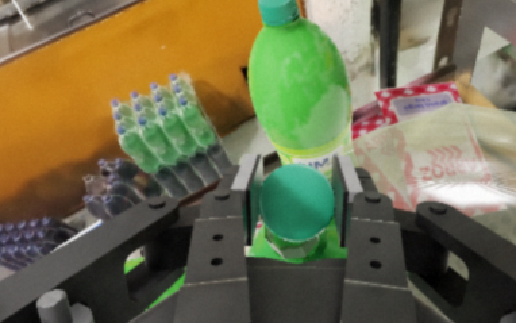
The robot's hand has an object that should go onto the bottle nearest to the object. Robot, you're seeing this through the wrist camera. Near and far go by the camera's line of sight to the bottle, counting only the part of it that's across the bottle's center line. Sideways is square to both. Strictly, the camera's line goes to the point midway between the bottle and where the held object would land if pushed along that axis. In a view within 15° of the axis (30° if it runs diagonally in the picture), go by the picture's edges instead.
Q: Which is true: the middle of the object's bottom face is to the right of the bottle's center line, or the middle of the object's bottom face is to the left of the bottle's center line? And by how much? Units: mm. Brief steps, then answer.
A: Leading end at [297, 204], bottle at [289, 224]
Gap along the axis ≈ 18.7 mm
Pushed straight on, it lands at [304, 223]
Its miss has a component of 14.4 px to the right
Scale that way ≈ 2.12 px/mm
Offset = 14.4 / 2.12 = 6.8 mm
Final answer: 6.8 mm right
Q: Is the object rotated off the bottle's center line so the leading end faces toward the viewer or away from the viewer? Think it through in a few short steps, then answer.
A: If it were straight, the object would be seen about 30° from end-on
It's seen about 6° from end-on
Its upper end leans 30 - 6 = 24° toward the viewer, so its leading end points away from the viewer
Final answer: away
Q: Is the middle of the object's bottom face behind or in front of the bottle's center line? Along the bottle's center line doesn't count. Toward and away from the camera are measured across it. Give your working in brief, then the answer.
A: Leading end at [297, 204], bottle at [289, 224]
Gap along the axis ≈ 18.7 mm
Pushed straight on, it lands at [304, 223]
Its miss has a component of 5.8 px toward the viewer
Scale that way ≈ 1.91 px/mm
Offset = 5.8 / 1.91 = 3.0 mm
Final answer: in front
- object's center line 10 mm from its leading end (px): [296, 202]
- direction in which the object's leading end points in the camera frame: [0.01, 0.25, 0.97]
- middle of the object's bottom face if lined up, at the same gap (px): [280, 206]
